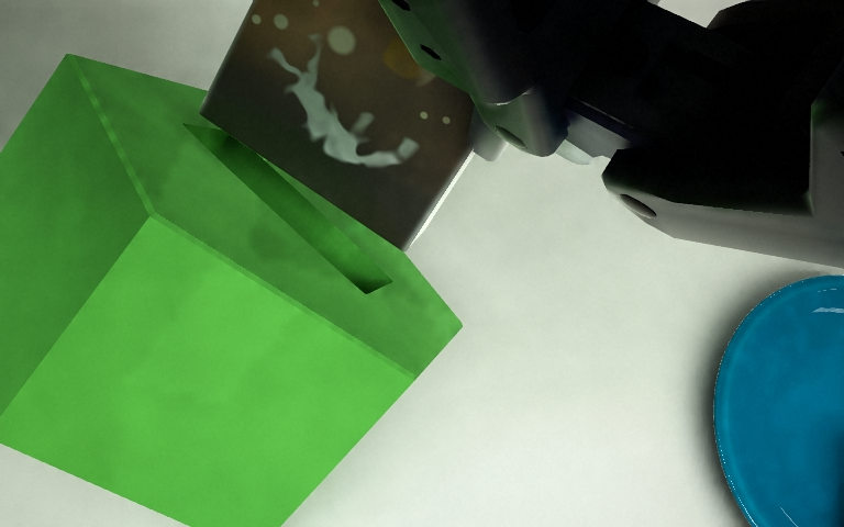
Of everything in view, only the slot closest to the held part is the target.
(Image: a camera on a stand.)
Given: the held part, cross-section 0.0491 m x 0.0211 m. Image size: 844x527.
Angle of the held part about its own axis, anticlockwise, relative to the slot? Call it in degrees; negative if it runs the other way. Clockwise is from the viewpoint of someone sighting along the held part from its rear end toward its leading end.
7
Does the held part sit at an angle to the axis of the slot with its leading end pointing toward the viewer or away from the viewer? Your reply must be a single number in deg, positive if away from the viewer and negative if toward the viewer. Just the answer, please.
4
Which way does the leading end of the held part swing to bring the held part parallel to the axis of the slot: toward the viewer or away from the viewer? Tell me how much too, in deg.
4 deg toward
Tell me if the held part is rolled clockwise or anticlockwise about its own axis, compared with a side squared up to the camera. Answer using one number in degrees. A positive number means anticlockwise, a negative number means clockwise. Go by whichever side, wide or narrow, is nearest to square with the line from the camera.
-12
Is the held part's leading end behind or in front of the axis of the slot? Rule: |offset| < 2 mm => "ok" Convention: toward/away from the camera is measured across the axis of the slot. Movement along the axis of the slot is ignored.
ok
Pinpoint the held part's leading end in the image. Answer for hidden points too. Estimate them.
[316, 176]
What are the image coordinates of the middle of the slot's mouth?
[293, 206]
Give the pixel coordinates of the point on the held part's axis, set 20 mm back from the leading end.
[365, 93]
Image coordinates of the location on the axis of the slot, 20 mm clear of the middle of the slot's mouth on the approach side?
[352, 132]
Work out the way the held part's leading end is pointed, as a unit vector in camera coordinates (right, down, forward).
[-0.53, 0.79, 0.31]
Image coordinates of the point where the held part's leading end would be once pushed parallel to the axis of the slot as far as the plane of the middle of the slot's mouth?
[292, 206]
